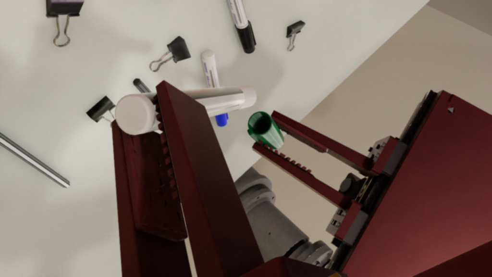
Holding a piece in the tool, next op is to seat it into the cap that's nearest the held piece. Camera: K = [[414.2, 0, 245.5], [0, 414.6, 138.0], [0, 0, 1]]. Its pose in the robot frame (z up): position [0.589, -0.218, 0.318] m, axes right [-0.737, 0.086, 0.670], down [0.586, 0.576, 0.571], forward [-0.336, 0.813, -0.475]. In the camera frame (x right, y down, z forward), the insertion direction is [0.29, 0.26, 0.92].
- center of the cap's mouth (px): (259, 123)
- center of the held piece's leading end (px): (246, 96)
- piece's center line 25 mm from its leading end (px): (232, 98)
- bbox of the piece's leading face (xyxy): [236, 85, 257, 107]
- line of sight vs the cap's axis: 23 degrees
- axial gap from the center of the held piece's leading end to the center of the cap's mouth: 19 mm
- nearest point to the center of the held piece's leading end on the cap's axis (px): (251, 114)
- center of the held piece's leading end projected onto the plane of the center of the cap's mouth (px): (254, 106)
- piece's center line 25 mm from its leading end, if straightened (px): (233, 80)

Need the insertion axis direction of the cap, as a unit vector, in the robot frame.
[-0.37, 0.92, -0.10]

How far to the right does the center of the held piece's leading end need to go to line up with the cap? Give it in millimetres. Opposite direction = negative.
+3

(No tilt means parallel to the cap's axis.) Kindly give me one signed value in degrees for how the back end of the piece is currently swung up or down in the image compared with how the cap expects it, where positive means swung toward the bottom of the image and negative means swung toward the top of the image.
+23°

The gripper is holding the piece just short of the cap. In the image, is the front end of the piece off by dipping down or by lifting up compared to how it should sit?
up

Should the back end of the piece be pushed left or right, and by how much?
Right, 2°

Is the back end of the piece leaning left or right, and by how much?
Left, 2°

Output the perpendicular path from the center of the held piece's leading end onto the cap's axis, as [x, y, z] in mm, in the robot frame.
[5.5, 3.3, 10.2]

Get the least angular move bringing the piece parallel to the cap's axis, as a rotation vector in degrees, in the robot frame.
[13, 4, -19]

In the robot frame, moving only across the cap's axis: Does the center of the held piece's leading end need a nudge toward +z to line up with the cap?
yes

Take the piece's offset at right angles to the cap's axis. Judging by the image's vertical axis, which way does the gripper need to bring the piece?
Down

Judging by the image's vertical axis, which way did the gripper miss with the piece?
Up
